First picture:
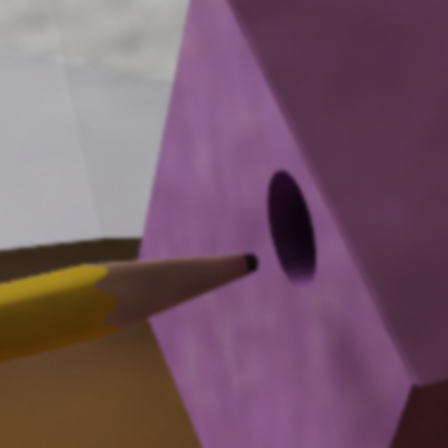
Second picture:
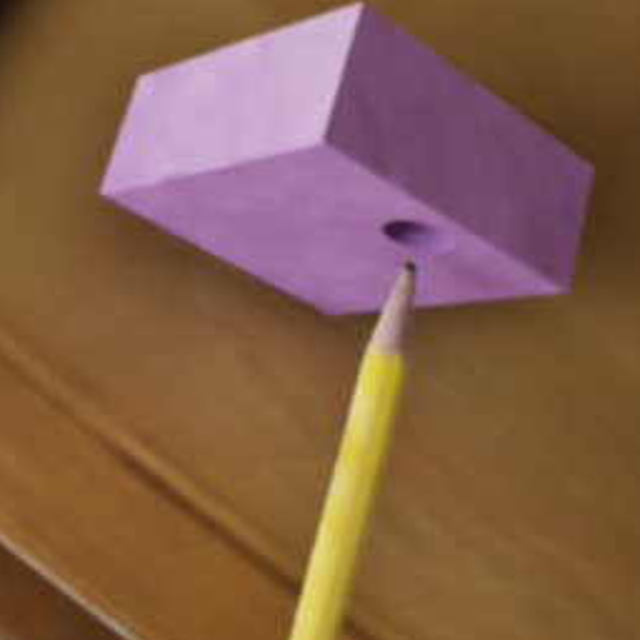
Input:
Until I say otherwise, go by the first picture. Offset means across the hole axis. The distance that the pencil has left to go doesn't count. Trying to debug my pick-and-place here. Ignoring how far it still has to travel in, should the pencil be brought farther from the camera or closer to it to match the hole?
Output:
Closer
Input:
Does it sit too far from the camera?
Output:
Yes.
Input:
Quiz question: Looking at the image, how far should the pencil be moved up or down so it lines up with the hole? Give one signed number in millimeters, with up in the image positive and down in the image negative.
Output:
+2 mm
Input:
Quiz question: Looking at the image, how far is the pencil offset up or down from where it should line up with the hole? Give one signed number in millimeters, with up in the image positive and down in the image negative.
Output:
-2 mm
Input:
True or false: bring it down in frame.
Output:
False
